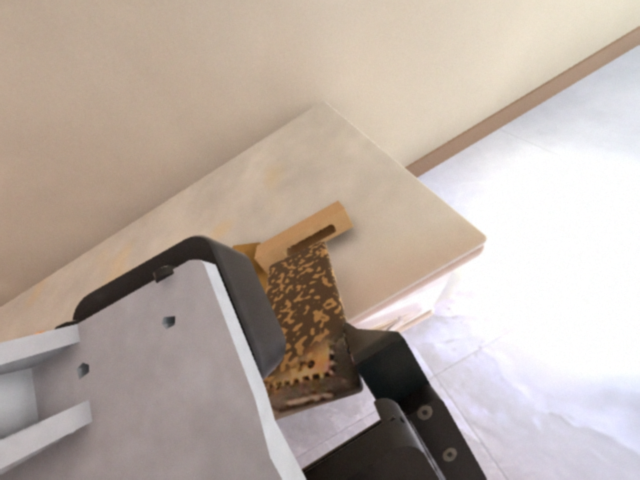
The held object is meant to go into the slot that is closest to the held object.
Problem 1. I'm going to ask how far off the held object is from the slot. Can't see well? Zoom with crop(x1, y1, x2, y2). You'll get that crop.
crop(190, 180, 490, 480)
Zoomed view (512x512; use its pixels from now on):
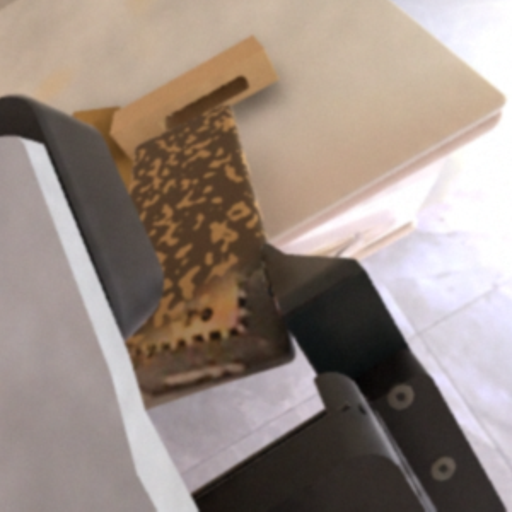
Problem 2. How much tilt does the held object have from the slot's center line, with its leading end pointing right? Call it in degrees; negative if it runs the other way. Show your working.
Leading end at (183, 128)
50 mm back along its center line: (185, 177)
If it were straight, that would be at (189, 170)
The difference has a component of 5.2 px left
At about 1.65 px/mm, that's 5.2 / 1.65 = 3.2 mm
Its rear end leans asin(3.2 / 50) = 4° that way, so its leading end points right
Answer: 4
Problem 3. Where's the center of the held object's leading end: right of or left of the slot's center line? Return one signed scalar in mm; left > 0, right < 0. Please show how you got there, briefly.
Leading end at (183, 128), slot at (203, 104)
Gap along the axis ≈ 29.3 mm
Pushed straight in, it lands at (181, 110)
Its miss has a component of 23.3 px left
Scale that way ≈ 1.25 px/mm
Offset = 23.3 / 1.25 = 18.6 mm
Answer: 18.6
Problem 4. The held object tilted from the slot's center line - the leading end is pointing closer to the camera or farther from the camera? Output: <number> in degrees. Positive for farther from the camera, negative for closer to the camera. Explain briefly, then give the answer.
Leading end at (183, 128)
50 mm back along its center line: (185, 177)
If it were straight, that would be at (189, 170)
The difference has a component of 6.5 px farther from the camera
At about 1.31 px/mm, that's 6.5 / 1.31 = 5.0 mm
Its rear end leans asin(5.0 / 50) = 6° that way, so its leading end points closer to the camera
Answer: -6
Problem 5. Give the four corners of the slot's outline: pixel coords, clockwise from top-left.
(156, 121), (243, 74), (250, 87), (166, 134)
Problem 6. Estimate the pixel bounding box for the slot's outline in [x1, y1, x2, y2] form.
[156, 74, 250, 134]
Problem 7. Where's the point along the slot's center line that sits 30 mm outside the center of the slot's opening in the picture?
(208, 123)
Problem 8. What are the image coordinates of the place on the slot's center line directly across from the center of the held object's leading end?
(208, 122)
